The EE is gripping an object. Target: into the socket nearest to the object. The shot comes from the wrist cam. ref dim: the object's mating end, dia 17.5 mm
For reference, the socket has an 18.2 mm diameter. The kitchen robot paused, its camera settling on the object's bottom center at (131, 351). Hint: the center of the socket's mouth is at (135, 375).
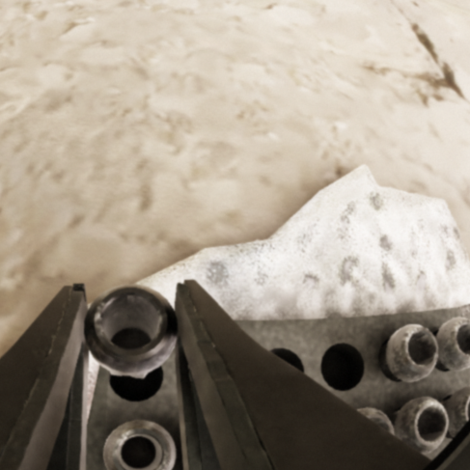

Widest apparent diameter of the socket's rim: 55 px
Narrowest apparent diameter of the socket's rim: 51 px
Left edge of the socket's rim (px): (108, 375)
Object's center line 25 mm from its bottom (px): (130, 325)
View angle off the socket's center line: 10 deg
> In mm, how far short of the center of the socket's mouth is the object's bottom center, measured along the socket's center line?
Hard to tell from nearly end-on: probably 25 to 41 mm. A side view would help.
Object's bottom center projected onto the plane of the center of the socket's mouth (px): (129, 368)
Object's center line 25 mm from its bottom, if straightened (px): (132, 326)
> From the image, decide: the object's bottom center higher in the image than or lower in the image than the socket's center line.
Higher
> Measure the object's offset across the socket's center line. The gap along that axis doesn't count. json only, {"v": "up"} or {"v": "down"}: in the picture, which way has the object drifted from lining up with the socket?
{"v": "up"}
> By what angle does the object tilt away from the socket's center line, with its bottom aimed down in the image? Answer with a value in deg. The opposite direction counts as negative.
1
